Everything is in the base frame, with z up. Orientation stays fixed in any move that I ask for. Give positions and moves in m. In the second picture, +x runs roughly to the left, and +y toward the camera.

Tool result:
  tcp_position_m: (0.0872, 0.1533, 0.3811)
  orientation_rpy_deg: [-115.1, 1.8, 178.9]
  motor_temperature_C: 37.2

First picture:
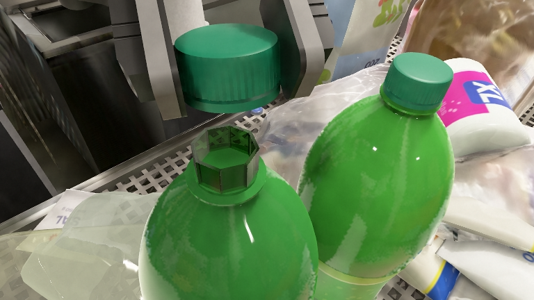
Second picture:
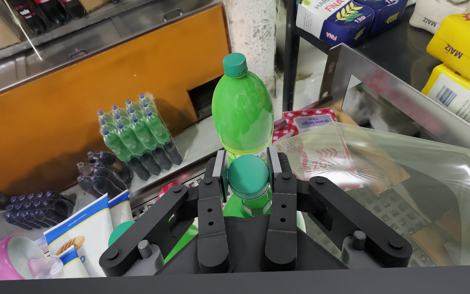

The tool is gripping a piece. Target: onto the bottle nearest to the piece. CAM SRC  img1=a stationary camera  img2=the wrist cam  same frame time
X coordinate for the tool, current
0.0872 m
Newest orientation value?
[-115.1, 1.8, 178.9]
